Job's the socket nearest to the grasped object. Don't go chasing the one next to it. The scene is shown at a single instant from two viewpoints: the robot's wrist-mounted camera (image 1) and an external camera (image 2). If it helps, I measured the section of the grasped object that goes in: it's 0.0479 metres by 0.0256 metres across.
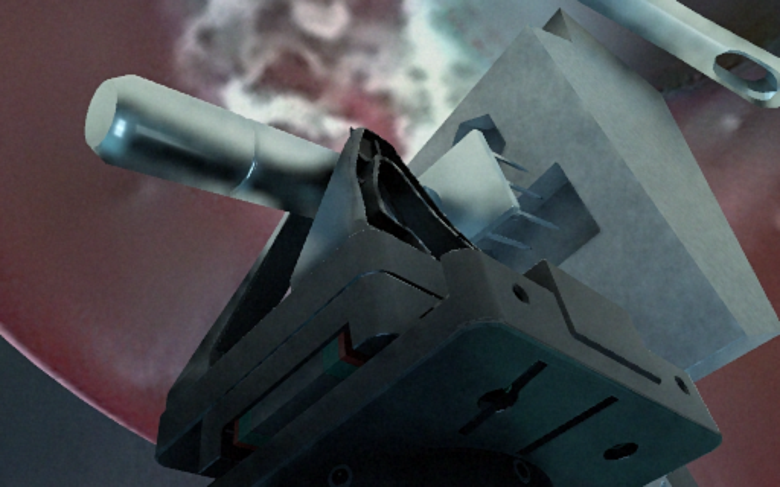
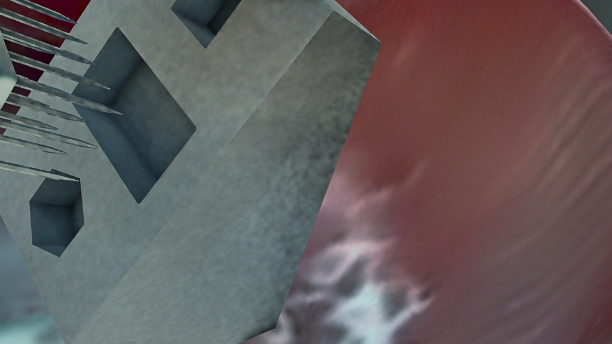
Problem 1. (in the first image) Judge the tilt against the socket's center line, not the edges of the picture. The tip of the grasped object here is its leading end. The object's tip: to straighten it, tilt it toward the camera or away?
Toward, by 4.9°.

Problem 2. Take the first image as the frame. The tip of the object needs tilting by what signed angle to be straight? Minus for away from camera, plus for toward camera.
+4.9°

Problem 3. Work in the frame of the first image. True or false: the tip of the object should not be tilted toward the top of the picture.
False
